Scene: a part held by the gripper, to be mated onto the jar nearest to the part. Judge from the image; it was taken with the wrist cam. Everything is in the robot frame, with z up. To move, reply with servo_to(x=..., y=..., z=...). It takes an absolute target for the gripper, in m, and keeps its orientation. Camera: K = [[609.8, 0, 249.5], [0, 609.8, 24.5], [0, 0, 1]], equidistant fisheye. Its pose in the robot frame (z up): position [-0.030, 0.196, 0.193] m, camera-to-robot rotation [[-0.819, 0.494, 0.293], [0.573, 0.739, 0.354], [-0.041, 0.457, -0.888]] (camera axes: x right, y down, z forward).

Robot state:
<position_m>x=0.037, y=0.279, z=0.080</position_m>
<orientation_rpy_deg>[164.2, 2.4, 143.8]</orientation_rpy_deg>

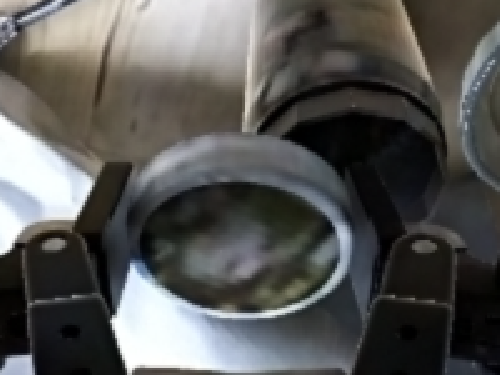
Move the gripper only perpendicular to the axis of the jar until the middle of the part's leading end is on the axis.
servo_to(x=0.011, y=0.289, z=0.080)
